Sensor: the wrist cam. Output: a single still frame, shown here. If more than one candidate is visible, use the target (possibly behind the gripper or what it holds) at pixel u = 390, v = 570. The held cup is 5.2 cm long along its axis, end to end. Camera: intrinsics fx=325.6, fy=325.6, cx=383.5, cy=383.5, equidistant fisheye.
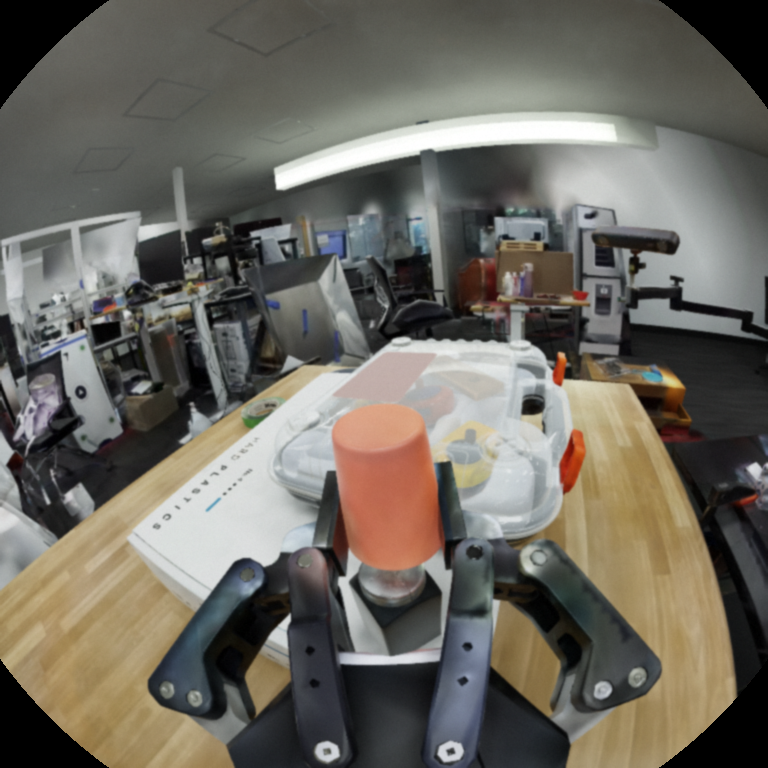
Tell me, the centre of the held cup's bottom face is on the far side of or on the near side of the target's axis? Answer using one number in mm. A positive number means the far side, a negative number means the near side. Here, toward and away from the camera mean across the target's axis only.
+2.7
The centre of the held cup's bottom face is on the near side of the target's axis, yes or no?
no
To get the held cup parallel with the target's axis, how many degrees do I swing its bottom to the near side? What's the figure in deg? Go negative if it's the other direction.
0
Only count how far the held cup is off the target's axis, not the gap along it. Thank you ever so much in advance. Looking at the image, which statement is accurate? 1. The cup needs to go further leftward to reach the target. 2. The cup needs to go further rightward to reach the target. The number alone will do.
1
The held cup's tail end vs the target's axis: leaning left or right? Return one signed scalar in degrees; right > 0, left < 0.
-1
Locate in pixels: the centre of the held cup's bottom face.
(395,531)
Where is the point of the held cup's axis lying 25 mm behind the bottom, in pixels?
(387,487)
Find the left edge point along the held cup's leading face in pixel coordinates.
(345,538)
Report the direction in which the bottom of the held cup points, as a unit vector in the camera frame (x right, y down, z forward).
[0.13, 0.91, 0.39]
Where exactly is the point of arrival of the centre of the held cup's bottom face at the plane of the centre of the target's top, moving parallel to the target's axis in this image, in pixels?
(399,564)
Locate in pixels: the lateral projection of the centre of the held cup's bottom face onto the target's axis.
(384,538)
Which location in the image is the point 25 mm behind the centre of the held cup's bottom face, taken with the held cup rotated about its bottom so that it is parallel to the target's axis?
(389,487)
